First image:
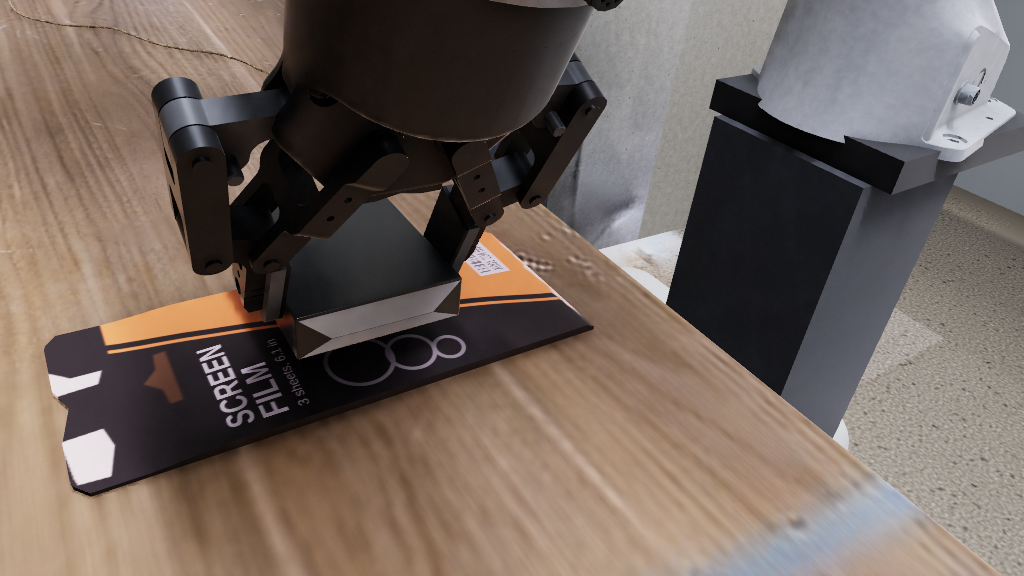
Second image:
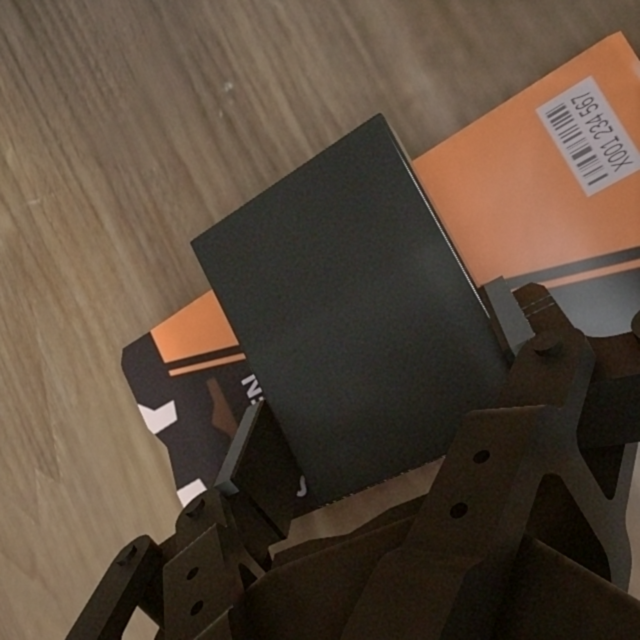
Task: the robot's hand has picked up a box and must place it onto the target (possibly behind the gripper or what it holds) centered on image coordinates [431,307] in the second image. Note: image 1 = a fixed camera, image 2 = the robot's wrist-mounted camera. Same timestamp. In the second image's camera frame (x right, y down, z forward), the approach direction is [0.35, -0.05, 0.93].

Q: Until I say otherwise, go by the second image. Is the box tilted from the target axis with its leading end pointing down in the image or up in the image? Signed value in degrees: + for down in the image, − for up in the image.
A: -0.6
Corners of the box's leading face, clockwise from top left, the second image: (219, 245), (394, 129), (542, 399), (338, 486)
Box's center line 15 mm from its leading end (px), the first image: (340, 248)
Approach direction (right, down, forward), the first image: [-0.10, 0.82, 0.56]
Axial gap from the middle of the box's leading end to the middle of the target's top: 18.8 mm
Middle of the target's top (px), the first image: (381, 312)
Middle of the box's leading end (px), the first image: (340, 277)

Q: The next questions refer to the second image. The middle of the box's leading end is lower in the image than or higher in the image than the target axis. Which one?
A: Lower
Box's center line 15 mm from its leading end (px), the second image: (351, 317)

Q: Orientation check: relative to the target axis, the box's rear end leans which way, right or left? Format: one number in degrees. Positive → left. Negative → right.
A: -0.8
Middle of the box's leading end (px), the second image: (365, 315)
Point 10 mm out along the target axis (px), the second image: (426, 308)
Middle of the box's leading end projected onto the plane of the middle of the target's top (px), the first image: (342, 313)
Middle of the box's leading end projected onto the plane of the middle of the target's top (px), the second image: (380, 312)
